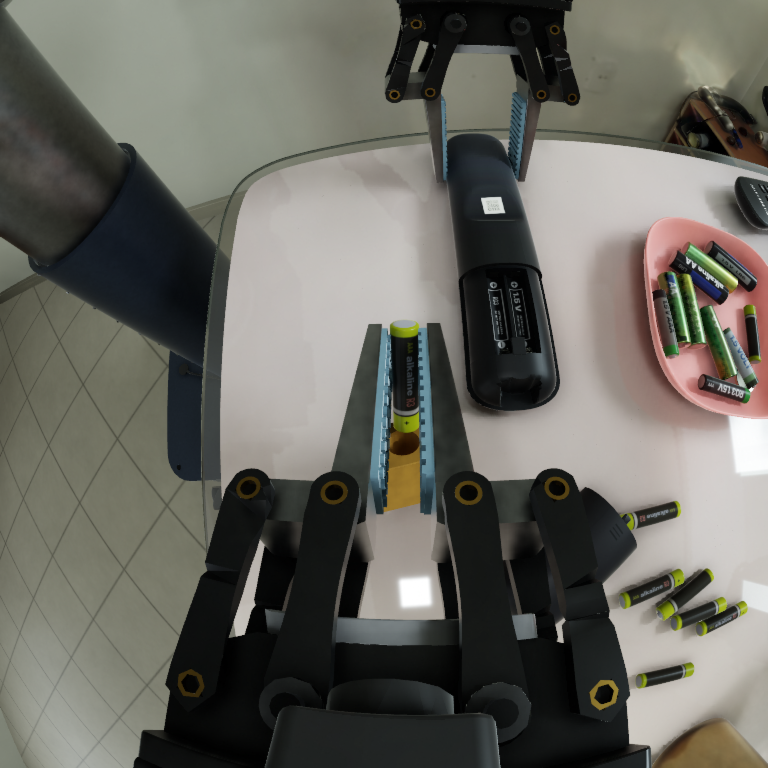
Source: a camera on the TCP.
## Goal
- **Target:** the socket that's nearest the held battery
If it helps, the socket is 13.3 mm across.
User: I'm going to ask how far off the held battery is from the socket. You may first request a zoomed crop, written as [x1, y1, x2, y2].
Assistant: [330, 330, 470, 470]
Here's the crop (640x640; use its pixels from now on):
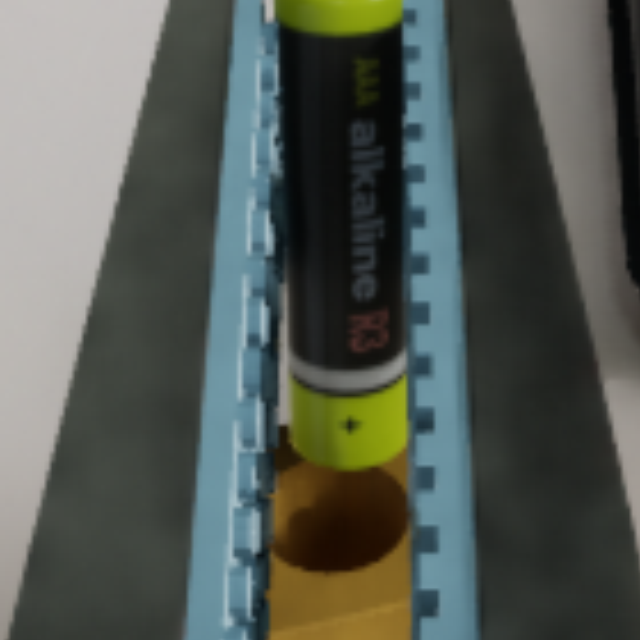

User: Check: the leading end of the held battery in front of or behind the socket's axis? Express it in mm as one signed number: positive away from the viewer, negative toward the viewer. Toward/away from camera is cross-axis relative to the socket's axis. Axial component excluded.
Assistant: +6.5

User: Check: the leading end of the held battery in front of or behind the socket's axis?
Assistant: behind

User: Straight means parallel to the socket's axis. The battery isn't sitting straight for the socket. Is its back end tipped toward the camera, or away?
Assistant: Away

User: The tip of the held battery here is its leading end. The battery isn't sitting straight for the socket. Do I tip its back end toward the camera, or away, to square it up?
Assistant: Toward

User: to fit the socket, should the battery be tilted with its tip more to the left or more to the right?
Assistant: right
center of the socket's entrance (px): (332, 513)
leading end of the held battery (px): (349, 449)
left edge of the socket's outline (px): (254, 518)
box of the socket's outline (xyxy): [255, 457, 409, 573]
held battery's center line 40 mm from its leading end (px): (341, 23)
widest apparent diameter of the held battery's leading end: 114 px
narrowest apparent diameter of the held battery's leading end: 67 px
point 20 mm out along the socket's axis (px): (320, 343)
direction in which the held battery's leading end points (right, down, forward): [0.04, 0.87, 0.49]
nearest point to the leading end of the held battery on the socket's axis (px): (332, 505)
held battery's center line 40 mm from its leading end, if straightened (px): (326, 70)
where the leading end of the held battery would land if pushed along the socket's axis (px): (349, 456)
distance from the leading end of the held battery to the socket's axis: 6.8 mm
